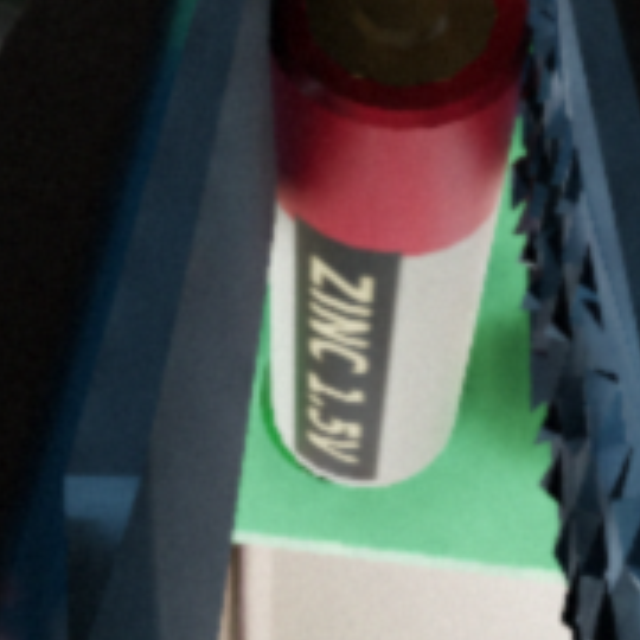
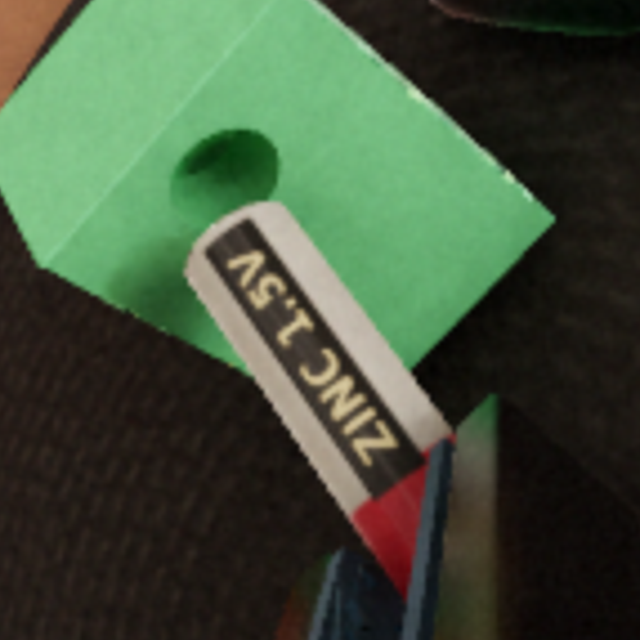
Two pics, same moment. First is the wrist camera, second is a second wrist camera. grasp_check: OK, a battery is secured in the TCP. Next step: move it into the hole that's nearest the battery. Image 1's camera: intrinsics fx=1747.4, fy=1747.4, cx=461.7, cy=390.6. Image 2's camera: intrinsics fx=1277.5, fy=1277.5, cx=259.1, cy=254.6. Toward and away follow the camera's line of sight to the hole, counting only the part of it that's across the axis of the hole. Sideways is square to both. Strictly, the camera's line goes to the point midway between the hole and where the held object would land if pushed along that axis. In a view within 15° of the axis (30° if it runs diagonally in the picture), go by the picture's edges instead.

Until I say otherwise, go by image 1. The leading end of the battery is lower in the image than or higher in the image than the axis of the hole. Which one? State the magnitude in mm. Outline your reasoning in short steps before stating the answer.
Leading end at (364, 407), hole at (347, 395)
Gap along the axis ≈ 10.2 mm
Pushed straight in, it lands at (378, 423)
Its miss has a component of 28.9 px down in the image
Scale that way ≈ 11.97 px/mm
Offset = 28.9 / 11.97 = 2.4 mm
So: Lower, 2.4 mm
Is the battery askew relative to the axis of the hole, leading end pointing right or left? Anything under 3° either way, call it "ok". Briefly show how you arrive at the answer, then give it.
Leading end at (364, 407)
30 mm back along its center line: (383, 204)
If it were straight, that would be at (309, 343)
The difference has a component of 69.0 px right
At about 16.37 px/mm, that's 69.0 / 16.37 = 4.2 mm
Its rear end leans asin(4.2 / 30) = 8° that way, so its leading end points left
So: Left
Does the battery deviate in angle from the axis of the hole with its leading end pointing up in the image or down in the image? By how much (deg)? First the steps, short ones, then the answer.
Leading end at (364, 407)
30 mm back along its center line: (383, 204)
If it were straight, that would be at (309, 343)
The difference has a component of 144.0 px up in the image
At about 16.15 px/mm, that's 144.0 / 16.15 = 8.9 mm
Its rear end leans asin(8.9 / 30) = 17° that way, so its leading end points down in the image
So: Down, 17°
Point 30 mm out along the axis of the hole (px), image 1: (293, 333)
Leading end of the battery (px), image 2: (233, 237)
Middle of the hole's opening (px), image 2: (225, 180)
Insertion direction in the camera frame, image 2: [-0.42, -0.57, 0.71]
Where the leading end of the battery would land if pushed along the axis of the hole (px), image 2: (199, 190)
